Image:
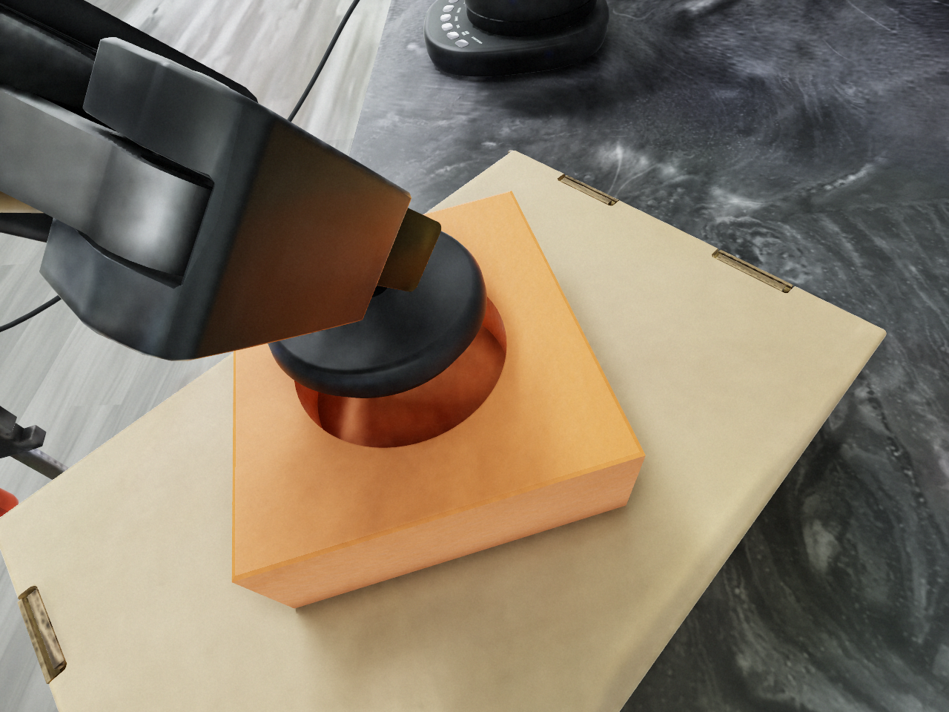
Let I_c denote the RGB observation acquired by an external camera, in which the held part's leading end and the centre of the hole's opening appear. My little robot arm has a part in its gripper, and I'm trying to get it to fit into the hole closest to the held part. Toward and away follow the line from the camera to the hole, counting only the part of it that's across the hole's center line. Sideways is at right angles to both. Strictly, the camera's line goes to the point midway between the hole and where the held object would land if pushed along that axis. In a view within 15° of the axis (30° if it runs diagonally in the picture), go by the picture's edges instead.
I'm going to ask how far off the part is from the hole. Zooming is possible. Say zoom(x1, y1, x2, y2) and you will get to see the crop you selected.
zoom(150, 160, 530, 540)
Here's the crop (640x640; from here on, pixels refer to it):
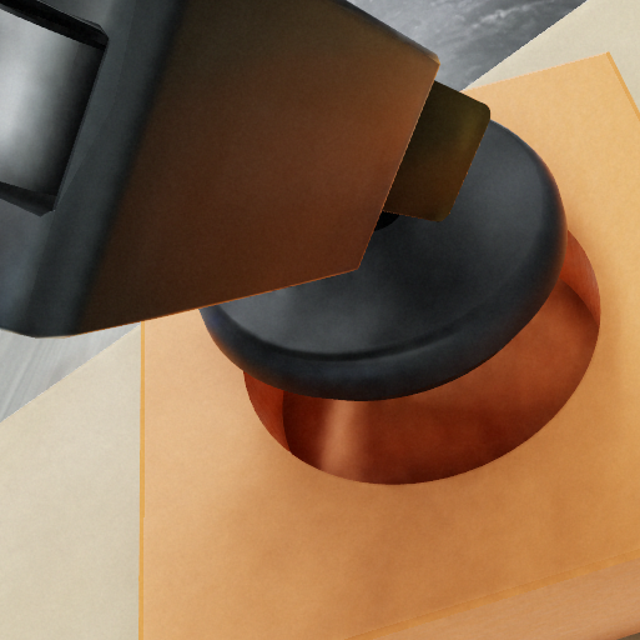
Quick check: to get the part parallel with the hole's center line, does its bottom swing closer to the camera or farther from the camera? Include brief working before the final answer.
Bottom at [391, 267]
10 mm back along its center line: [379, 234]
If it were straight, that would be at [378, 236]
The difference has a component of 1.7 px farther from the camera
At about 3.61 px/mm, that's 1.7 / 3.61 = 0.5 mm
Its top leans asin(0.5 / 10) = 3° that way, so its bottom points closer to the camera
Answer: farther
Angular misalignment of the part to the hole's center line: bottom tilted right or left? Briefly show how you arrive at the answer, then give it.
Bottom at [391, 267]
10 mm back along its center line: [379, 234]
If it were straight, that would be at [378, 236]
The difference has a component of 2.0 px right
At about 4.99 px/mm, that's 2.0 / 4.99 = 0.4 mm
Its top leans asin(0.4 / 10) = 2° that way, so its bottom points left
Answer: left
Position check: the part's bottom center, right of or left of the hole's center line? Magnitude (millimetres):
1.7 mm left
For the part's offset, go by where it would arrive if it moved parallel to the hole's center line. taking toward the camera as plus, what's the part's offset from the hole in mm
-9.8 mm
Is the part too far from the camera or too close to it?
Too far from the camera, by 9.8 mm.
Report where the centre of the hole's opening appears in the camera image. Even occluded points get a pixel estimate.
[420, 317]
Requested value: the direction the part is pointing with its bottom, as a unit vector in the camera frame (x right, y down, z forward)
[0.09, 0.61, 0.78]
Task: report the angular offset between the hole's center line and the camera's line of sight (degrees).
38
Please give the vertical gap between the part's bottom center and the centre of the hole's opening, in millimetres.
6.9
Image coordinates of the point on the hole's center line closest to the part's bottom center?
[412, 297]
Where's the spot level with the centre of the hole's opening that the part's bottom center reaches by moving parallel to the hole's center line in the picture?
[399, 287]
